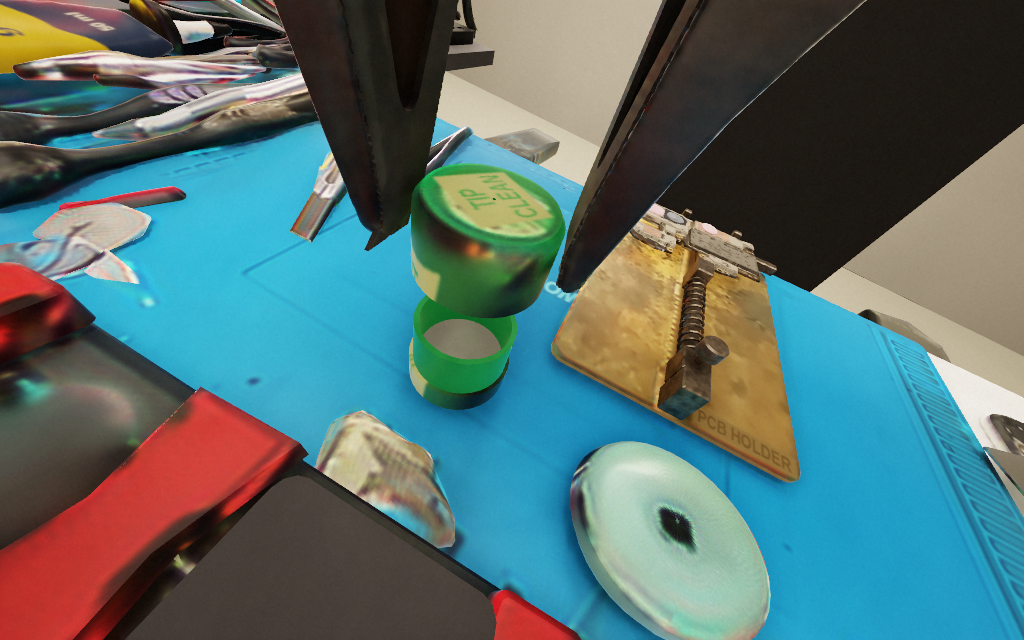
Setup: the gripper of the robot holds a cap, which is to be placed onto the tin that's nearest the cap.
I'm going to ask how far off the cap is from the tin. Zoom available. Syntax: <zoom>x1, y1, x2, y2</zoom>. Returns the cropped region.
<zoom>300, 80, 610, 390</zoom>
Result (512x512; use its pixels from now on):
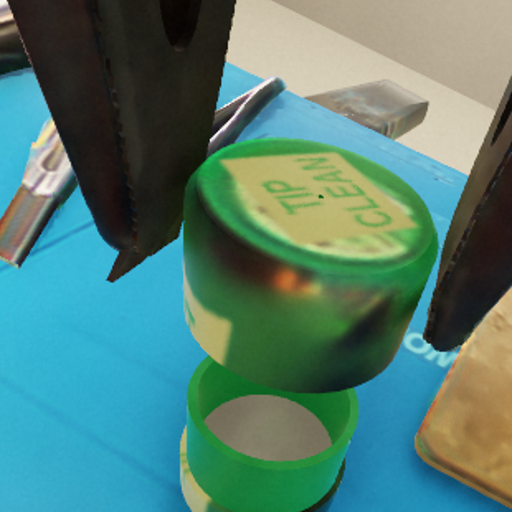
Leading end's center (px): [297, 308]
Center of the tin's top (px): [276, 397]
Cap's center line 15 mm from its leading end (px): [317, 212]
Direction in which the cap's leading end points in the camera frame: [-0.23, 0.63, 0.75]
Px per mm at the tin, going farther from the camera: 4.9
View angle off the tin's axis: 40.9°
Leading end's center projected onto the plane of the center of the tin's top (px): [282, 383]
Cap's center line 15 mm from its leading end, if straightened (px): [317, 210]
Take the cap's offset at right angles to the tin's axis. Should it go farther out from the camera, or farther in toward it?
Farther in toward the camera, 3.1 mm.
